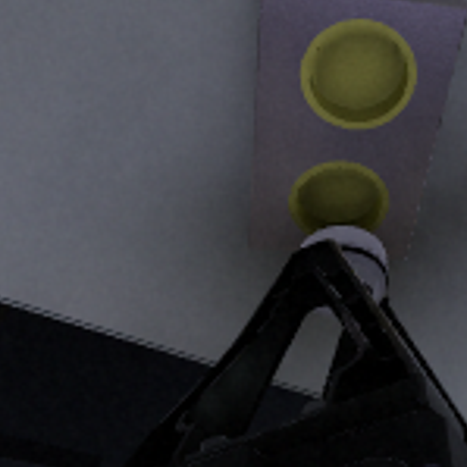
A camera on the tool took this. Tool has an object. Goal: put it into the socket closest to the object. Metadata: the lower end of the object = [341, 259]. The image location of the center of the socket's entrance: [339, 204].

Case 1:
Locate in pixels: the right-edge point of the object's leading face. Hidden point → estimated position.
[386, 257]
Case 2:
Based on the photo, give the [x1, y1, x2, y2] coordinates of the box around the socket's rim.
[295, 167, 381, 238]
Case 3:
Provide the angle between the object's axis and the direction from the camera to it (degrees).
42
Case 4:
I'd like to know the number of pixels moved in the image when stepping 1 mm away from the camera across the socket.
2.5
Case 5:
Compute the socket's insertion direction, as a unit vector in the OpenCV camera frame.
[-0.09, -0.60, 0.80]
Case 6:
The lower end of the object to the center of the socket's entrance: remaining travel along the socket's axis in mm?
20 mm
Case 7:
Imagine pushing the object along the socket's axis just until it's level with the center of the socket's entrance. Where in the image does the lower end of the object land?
[339, 220]
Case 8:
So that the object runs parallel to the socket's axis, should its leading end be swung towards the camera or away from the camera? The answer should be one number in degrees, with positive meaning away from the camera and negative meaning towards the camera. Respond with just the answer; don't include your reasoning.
1
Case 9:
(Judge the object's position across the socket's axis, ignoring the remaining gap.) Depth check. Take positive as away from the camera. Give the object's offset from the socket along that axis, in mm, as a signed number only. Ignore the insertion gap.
+6
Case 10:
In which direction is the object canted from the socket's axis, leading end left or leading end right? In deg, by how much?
1° right
